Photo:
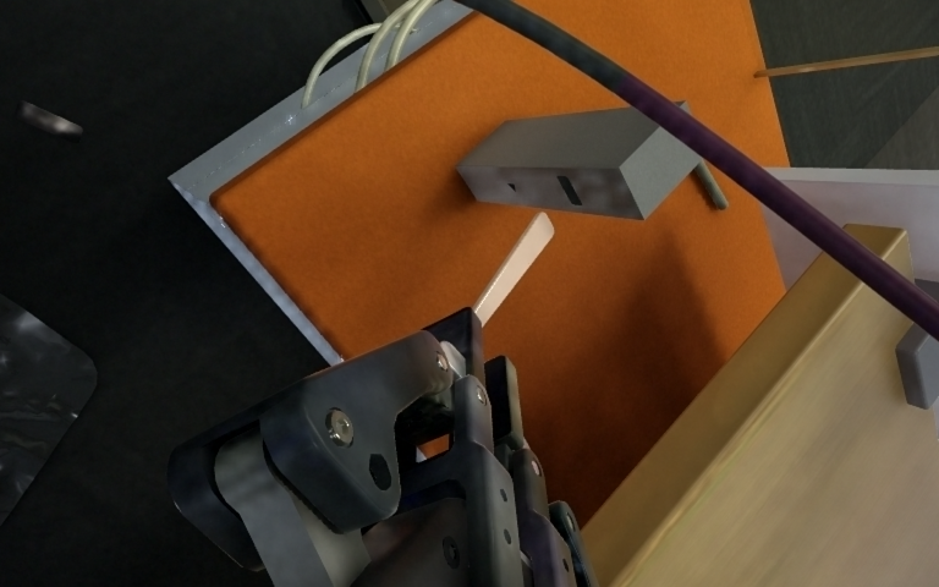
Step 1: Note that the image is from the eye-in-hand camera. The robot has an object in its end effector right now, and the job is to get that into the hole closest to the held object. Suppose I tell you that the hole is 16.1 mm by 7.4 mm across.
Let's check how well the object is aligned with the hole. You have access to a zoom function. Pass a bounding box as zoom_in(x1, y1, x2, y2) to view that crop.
zoom_in(480, 130, 670, 320)
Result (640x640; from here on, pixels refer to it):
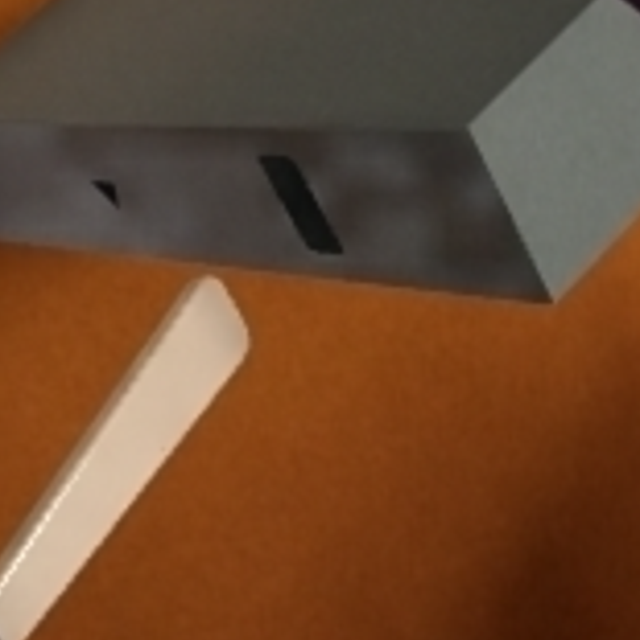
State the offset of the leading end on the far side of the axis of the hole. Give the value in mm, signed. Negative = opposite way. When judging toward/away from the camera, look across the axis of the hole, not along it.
-10.2
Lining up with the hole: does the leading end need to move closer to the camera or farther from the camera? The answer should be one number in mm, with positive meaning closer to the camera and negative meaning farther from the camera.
-10.2
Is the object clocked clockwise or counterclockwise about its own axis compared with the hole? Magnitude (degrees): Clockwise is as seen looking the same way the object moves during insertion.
counterclockwise, 1°
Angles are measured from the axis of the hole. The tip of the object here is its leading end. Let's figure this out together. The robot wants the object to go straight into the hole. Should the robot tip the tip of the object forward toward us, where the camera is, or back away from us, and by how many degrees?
Forward toward us, 18 degrees.
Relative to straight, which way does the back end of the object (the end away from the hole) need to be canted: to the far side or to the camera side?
Far side
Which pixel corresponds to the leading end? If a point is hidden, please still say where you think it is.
(227, 305)
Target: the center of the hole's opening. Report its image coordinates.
(300, 205)
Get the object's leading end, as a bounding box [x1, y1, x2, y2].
[197, 268, 256, 342]
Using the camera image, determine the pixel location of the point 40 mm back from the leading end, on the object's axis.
(67, 524)
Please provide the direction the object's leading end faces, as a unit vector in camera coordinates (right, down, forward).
[0.51, -0.67, 0.53]
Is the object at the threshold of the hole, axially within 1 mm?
no
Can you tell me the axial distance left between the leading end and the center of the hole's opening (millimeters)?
22.1 mm
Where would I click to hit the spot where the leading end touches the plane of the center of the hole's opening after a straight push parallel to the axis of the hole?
(344, 191)
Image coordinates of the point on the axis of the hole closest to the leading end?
(187, 315)
